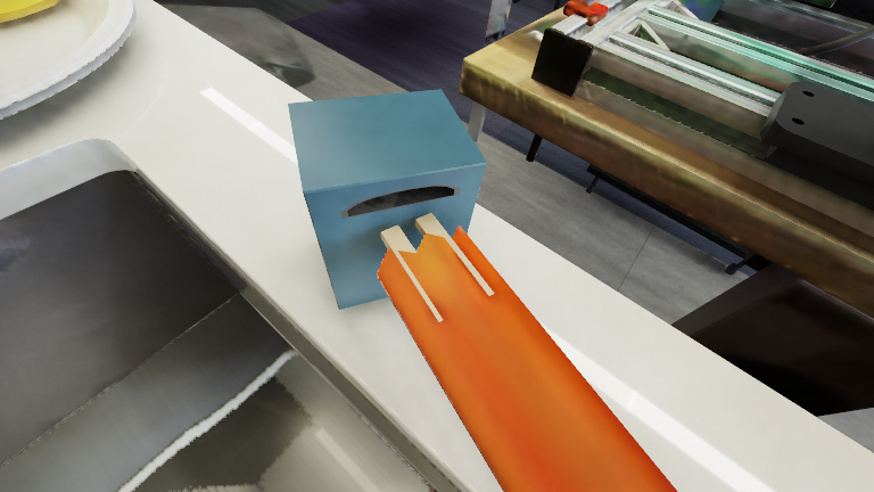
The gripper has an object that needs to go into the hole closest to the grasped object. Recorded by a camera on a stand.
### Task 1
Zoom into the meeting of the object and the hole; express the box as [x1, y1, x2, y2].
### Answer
[220, 42, 670, 492]
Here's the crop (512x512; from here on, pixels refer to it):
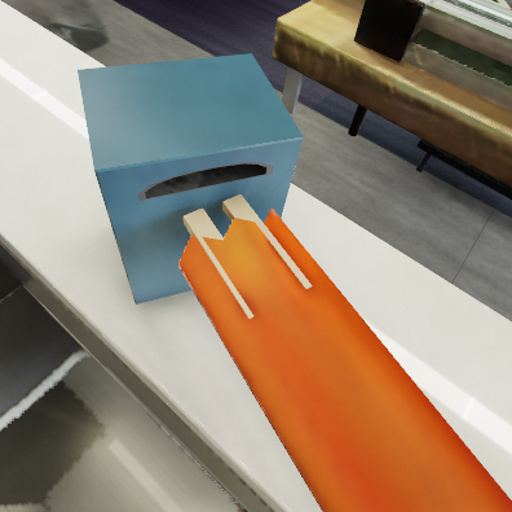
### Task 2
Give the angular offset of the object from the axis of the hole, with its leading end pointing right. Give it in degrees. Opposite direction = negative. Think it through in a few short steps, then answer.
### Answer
Leading end at (212, 208)
50 mm back along its center line: (355, 410)
If it were straight, that would be at (299, 441)
The difference has a component of 64.2 px right
At about 6.05 px/mm, that's 64.2 / 6.05 = 10.6 mm
Its rear end leans asin(10.6 / 50) = 12° that way, so its leading end points left
Answer: -12
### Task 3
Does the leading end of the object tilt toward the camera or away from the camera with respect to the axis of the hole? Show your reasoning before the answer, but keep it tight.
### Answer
If it were straight, the object would be seen about 53° from end-on
It's seen about 56° from end-on
Its rear end leans 56 - 53 = 3° away from the camera, so its leading end points toward the camera
Answer: Toward
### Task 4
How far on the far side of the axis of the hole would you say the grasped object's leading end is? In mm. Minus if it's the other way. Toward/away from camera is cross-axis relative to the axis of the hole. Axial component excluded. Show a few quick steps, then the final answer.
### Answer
Leading end at (212, 208), hole at (208, 177)
Gap along the axis ≈ 1.5 mm
Pushed straight in, it lands at (210, 203)
Its miss has a component of 24.7 px away from the camera
Scale that way ≈ 2.9 px/mm
Offset = 24.7 / 2.9 = 8.5 mm
Answer: +8.5
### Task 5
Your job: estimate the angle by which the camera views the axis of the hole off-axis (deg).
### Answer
48°
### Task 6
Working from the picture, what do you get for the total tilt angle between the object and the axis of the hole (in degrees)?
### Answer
13°
